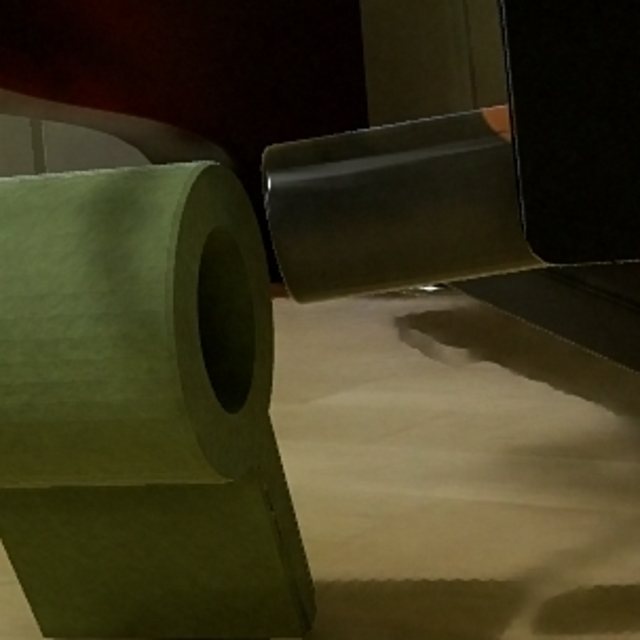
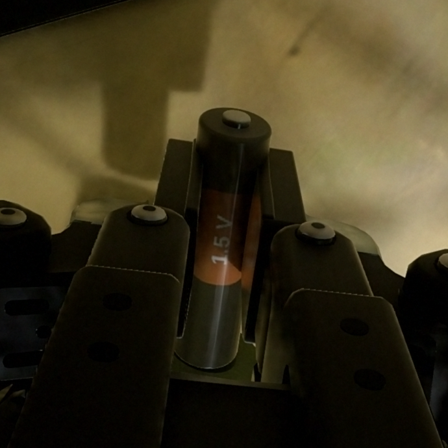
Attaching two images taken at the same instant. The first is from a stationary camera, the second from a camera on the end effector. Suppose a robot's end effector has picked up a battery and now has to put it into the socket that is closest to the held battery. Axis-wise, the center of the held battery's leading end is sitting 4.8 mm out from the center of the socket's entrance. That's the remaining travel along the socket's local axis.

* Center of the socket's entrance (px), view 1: [227, 319]
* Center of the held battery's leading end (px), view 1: [273, 227]
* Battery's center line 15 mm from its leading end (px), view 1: [441, 194]
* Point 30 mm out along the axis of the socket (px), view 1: [569, 301]
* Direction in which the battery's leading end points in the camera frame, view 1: [-0.96, 0.21, 0.17]
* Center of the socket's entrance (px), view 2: [201, 348]
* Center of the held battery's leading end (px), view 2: [203, 348]
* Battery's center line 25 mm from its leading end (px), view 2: [222, 243]
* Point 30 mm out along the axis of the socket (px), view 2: [244, 223]
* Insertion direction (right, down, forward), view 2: [-0.30, 0.91, 0.29]
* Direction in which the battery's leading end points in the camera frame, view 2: [-0.16, 0.90, 0.41]
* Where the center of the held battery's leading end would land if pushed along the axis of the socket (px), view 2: [197, 368]
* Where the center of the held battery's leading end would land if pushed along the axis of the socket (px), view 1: [221, 231]

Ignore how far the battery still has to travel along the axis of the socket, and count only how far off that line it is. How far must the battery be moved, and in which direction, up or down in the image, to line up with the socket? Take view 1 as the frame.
7.7 mm down

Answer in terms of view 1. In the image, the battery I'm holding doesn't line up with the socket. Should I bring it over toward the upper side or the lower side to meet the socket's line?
lower

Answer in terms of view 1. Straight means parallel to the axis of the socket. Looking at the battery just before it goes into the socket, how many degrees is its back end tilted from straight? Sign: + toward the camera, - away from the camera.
-8°

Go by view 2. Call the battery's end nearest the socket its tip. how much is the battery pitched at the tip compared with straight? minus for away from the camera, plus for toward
-8°

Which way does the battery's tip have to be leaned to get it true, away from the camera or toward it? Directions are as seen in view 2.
Toward
